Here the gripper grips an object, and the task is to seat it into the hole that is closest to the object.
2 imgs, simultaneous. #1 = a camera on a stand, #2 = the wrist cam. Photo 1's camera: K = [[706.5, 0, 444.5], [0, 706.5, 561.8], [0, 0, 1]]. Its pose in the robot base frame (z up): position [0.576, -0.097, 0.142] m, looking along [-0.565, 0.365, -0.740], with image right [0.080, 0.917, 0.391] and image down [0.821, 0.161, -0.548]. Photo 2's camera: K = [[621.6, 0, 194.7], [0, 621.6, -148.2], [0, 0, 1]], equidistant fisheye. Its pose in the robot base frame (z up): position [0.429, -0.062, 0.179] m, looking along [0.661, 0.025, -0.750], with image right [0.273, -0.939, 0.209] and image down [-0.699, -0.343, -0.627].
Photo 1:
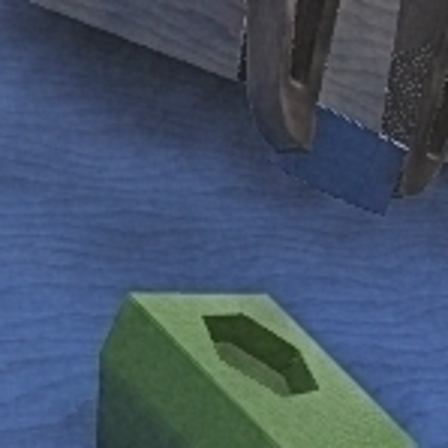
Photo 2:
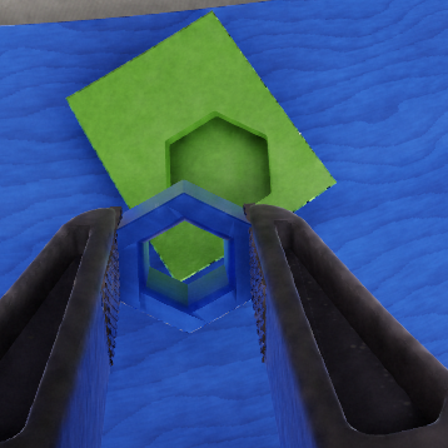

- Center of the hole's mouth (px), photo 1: (262, 353)
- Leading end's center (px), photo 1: (327, 188)
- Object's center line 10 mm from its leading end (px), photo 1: (346, 131)
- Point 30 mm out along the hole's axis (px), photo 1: (344, 218)
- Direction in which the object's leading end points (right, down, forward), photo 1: [-0.40, 0.80, 0.45]
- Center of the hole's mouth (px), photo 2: (217, 167)
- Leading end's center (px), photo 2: (186, 244)
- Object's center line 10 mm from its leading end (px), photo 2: (186, 262)
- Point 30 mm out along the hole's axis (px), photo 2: (205, 152)
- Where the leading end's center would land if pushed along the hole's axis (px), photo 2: (201, 240)
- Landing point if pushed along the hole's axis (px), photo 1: (257, 311)
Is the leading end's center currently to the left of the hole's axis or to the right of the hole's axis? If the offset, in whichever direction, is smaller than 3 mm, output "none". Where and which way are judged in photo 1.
Left
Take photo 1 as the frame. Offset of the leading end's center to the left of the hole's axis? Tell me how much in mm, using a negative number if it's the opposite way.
4.9
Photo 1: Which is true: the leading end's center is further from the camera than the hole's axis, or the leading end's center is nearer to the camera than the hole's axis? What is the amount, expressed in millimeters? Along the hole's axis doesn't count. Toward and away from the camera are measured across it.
Further, 15.4 mm
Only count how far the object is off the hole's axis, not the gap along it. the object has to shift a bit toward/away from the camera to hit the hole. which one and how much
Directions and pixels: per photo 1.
toward, 15.4 mm
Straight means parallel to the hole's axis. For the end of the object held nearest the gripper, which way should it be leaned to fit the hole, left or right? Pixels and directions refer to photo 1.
right
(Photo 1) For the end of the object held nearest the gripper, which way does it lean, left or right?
left
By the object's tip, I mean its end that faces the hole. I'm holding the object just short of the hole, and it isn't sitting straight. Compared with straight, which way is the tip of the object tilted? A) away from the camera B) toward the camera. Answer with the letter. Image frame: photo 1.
B
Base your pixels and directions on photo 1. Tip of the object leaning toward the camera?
Yes
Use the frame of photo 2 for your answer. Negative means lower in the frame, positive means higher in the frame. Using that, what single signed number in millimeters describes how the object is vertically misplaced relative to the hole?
-15.8 mm
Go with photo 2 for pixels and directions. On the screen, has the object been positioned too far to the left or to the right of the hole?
It has been positioned too far to the left.
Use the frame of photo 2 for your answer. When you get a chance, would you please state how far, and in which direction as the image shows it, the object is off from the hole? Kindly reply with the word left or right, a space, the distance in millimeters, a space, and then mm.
left 3.4 mm
